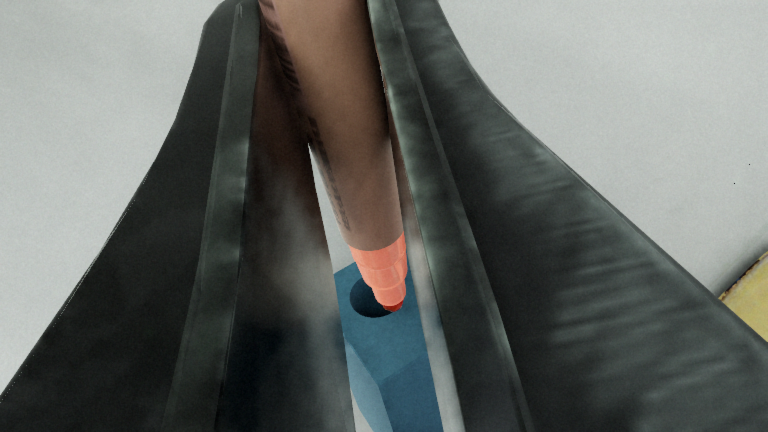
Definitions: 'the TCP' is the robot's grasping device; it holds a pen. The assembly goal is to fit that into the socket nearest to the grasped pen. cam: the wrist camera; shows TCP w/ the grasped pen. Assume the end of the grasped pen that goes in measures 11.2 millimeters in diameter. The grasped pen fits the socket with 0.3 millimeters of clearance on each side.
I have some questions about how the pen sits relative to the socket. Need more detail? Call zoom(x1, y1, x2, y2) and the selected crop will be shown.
zoom(260, 90, 580, 410)
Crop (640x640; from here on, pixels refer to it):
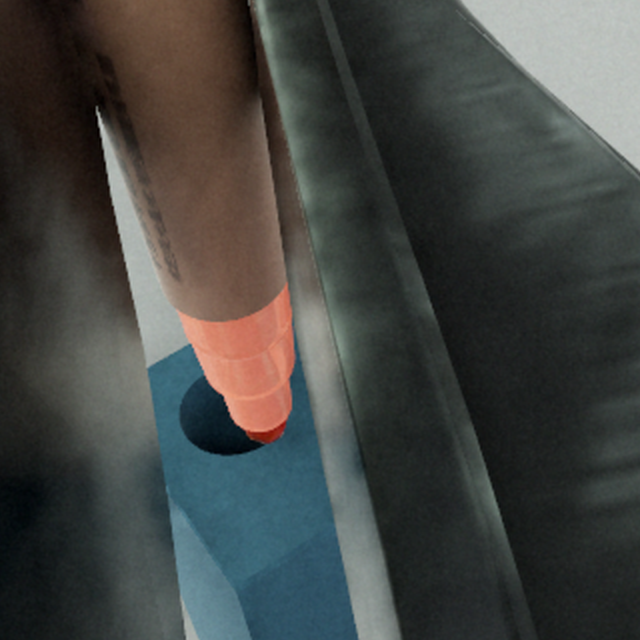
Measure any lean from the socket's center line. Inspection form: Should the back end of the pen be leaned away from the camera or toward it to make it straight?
The back end should be leaned 5.2° away from the camera.
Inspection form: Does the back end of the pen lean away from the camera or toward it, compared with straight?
The back end leans 5.2° toward the camera.
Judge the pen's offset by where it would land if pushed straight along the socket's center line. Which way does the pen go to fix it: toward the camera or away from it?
Away from the camera, 6.9 mm.
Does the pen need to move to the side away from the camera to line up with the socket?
Yes
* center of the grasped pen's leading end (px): (270, 435)
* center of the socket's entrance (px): (234, 408)
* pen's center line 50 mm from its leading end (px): (170, 47)
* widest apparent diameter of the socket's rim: 113 px
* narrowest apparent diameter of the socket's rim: 89 px
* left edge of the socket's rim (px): (179, 422)
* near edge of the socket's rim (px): (245, 453)
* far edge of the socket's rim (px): (224, 366)
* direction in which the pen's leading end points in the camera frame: [0.15, 0.63, 0.76]
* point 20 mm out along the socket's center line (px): (199, 278)
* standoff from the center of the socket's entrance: 3.1 mm
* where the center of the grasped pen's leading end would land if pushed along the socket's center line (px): (274, 453)
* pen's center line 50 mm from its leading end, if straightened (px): (166, 7)
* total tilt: 5.2 degrees
